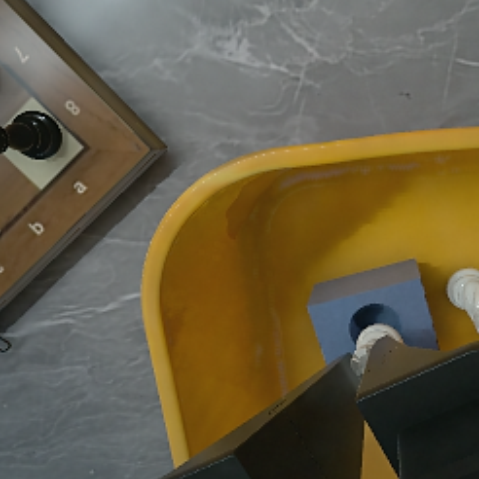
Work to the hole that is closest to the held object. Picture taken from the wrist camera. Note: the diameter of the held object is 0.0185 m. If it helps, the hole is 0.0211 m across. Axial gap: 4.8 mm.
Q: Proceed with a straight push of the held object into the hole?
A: Not yet. Tilt the held object's back end 10° to the right and 19° away from the viewer, pivoting on its leading end. Move the held object 1.8 mm to the left and 5.7 mm toward the viewer. Then slide it straight in.

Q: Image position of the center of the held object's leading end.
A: (380, 347)

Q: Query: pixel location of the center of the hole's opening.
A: (375, 328)

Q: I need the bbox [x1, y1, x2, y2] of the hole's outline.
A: [349, 303, 402, 352]

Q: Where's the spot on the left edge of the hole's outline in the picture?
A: (348, 328)

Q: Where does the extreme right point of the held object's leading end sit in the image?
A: (404, 348)

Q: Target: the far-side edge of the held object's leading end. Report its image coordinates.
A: (379, 372)

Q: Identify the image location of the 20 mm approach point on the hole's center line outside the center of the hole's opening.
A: (375, 355)

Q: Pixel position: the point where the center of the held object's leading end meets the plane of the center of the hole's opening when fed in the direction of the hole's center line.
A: (380, 341)
